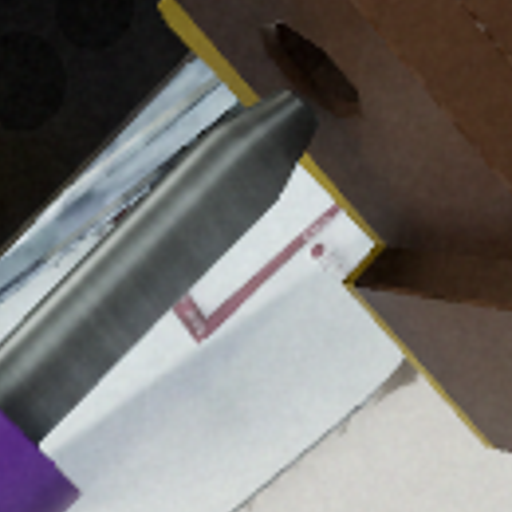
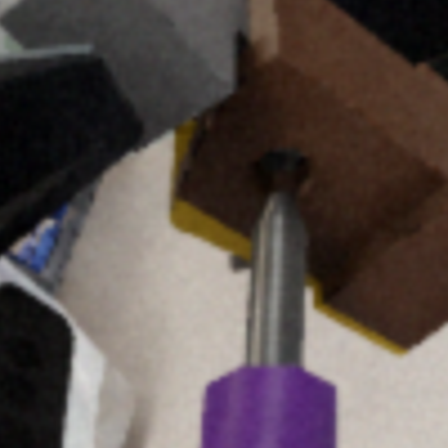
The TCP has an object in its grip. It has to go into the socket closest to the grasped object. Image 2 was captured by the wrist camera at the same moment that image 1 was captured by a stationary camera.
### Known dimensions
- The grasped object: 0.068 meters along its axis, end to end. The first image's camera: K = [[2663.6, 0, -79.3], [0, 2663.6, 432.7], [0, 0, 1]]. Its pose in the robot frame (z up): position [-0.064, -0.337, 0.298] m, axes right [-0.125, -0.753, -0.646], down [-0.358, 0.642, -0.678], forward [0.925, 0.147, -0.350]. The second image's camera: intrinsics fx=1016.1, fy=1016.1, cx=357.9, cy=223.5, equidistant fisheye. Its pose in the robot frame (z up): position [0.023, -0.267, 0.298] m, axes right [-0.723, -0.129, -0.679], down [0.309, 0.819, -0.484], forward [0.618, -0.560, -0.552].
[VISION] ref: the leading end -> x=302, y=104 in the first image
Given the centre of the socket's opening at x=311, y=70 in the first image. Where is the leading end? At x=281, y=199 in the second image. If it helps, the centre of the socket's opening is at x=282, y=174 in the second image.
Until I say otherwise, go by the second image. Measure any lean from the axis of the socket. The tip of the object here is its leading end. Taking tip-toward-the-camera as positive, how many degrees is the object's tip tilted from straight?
7 degrees
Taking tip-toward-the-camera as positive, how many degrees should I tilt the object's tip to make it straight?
-7 degrees
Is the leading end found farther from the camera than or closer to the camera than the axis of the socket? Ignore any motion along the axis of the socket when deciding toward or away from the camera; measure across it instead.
farther
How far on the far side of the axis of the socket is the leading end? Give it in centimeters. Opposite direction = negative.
0.35
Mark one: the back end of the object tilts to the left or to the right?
left
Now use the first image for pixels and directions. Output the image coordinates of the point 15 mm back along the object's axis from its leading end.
x=151, y=258
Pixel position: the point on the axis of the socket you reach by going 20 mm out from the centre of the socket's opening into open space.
x=116, y=278
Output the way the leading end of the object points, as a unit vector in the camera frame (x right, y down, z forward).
[0.70, -0.71, -0.01]
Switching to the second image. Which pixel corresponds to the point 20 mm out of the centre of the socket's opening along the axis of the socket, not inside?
x=289, y=286
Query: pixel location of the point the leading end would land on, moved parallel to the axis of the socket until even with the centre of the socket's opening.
x=280, y=193
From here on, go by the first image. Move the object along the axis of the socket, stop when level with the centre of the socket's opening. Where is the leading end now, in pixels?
x=313, y=93
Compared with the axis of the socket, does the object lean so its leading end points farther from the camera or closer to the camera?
closer
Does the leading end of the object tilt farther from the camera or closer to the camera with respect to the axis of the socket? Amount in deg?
8° closer
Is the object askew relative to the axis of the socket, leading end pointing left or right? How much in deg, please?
1° right
